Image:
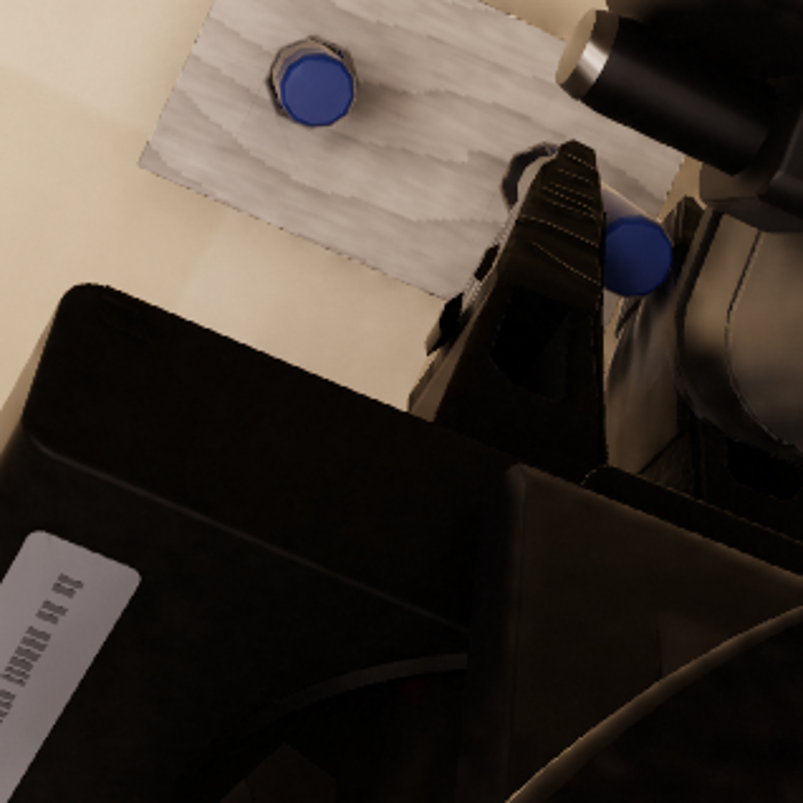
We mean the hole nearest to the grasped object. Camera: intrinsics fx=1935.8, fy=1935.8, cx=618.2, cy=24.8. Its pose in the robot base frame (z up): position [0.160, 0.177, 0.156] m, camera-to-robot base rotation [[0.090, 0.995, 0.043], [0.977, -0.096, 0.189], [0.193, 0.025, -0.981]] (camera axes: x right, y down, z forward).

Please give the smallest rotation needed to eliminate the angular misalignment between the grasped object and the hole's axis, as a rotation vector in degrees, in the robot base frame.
[2, -3, 0]
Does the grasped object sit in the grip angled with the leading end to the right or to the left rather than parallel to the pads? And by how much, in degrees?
0°
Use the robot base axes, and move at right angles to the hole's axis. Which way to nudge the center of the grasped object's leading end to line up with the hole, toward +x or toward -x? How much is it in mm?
0.0 mm
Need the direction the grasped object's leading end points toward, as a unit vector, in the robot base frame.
[-0.06, -0.03, -1.00]
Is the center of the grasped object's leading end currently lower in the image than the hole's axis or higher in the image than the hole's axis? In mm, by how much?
0.0 mm
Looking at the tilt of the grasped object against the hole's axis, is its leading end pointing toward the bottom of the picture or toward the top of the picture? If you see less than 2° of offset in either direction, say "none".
Up
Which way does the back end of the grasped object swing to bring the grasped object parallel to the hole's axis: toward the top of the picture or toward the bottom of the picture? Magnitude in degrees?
3° up
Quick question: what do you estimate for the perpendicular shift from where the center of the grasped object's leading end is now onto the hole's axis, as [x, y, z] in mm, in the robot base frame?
[0.0, -0.4, 0.0]
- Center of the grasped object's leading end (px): (552, 190)
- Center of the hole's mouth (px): (544, 187)
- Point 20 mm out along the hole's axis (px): (571, 206)
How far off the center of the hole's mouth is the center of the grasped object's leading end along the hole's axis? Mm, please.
Unclear when looking along the axis: probably 0 to 13 mm. A look from the side would settle it.
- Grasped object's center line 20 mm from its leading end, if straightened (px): (579, 209)
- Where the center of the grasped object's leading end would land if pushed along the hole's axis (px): (548, 187)
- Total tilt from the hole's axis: 4°
